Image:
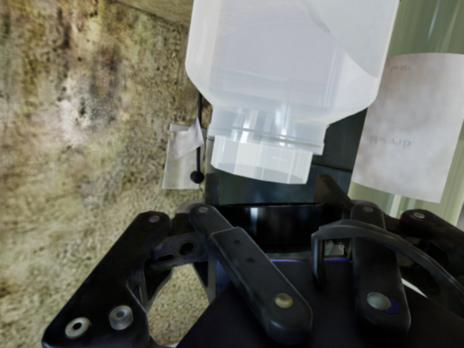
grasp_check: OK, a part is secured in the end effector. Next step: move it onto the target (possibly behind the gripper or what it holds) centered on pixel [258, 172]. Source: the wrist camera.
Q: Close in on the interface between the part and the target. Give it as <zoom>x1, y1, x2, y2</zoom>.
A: <zoom>130, 70, 390, 330</zoom>
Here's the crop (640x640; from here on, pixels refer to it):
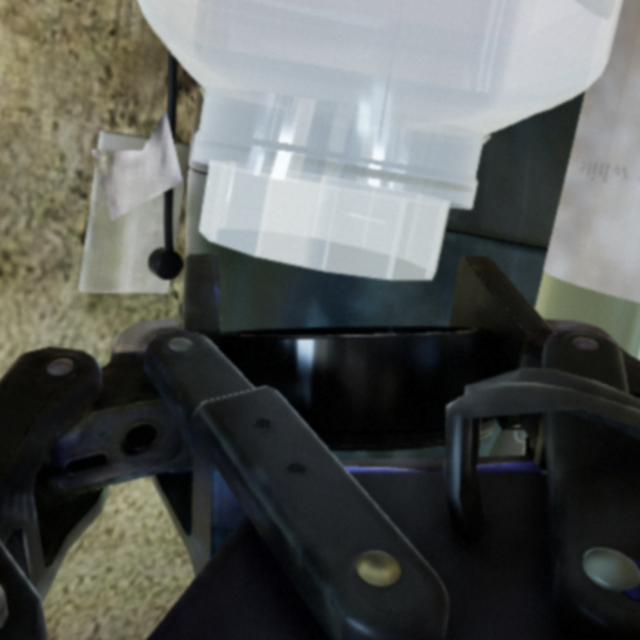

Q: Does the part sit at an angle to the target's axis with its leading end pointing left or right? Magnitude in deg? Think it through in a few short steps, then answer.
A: Leading end at (350, 330)
10 mm back along its center line: (351, 379)
If it were straight, that would be at (341, 376)
The difference has a component of 10.4 px right
At about 4.91 px/mm, that's 10.4 / 4.91 = 2.1 mm
Its rear end leans asin(2.1 / 10) = 12° that way, so its leading end points left
So: Left, 12 degrees

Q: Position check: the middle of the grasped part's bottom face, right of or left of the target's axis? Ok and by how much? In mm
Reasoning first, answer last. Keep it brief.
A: Leading end at (350, 330), target at (317, 251)
Gap along the axis ≈ 14.7 mm
Pushed straight on, it lands at (364, 260)
Its miss has a component of 47.9 px right
Scale that way ≈ 4.95 px/mm
Offset = 47.9 / 4.95 = 9.7 mm
So: Right, 9.7 mm

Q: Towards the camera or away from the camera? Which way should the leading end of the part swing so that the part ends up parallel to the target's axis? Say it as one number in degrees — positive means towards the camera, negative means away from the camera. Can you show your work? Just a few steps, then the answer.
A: Leading end at (350, 330)
10 mm back along its center line: (351, 379)
If it were straight, that would be at (341, 376)
The difference has a component of 2.7 px towards the camera
At about 1.4 px/mm, that's 2.7 / 1.4 = 1.9 mm
Its rear end leans asin(1.9 / 10) = 11° that way, so its leading end points away from the camera
So: 11

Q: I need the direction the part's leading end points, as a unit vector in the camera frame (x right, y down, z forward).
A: [-0.02, -1.00, 0.07]

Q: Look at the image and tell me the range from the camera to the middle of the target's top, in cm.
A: 15.3 cm

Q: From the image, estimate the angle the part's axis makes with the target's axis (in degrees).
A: 17 degrees
